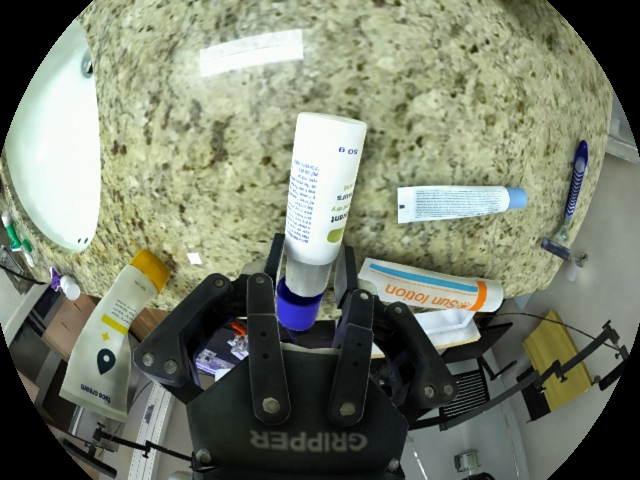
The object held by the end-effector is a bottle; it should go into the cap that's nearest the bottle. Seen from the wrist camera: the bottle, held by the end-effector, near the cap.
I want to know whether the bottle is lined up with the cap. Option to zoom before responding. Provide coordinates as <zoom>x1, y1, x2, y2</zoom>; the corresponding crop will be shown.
<zoom>180, 110, 410, 340</zoom>
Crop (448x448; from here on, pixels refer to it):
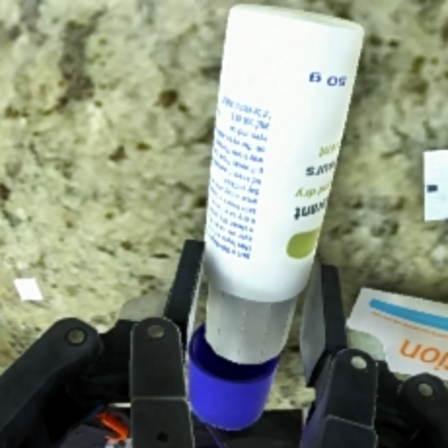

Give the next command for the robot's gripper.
Shift the bottle 3.3 mm to the left and 2.4 mm nearer to the camera. Then guide it straight in.

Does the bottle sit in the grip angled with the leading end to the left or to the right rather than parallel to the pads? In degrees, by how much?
4° right

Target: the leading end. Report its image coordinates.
[245, 332]

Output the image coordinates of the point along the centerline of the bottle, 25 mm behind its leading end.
[253, 284]

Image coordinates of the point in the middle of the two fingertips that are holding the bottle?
[255, 272]

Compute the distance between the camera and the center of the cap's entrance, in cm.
17.9 cm

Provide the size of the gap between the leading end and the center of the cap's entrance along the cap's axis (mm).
7.2

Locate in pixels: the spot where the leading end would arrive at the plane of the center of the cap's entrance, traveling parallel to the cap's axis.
[243, 344]

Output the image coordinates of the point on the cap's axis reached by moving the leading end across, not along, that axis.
[237, 335]
